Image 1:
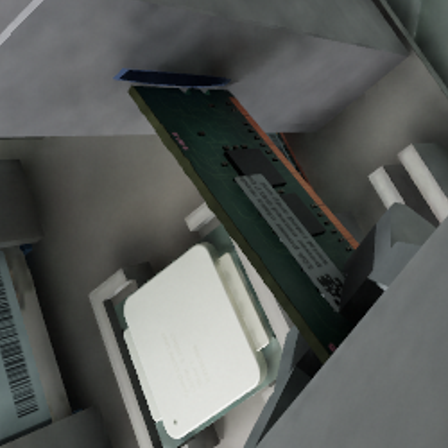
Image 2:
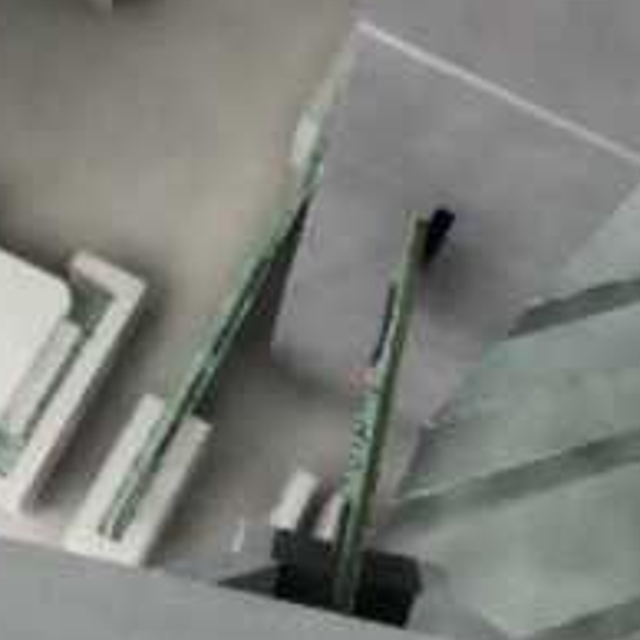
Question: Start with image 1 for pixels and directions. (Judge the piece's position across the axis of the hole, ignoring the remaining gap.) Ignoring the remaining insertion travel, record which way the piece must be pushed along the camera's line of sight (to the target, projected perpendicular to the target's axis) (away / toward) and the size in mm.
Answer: Toward, 4 mm

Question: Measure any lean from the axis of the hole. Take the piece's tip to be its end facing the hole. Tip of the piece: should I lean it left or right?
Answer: Right.

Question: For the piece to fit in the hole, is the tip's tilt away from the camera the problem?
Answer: Yes

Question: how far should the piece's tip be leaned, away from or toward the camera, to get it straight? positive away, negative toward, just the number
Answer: -8°

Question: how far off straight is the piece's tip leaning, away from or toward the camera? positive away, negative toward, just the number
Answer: +8°
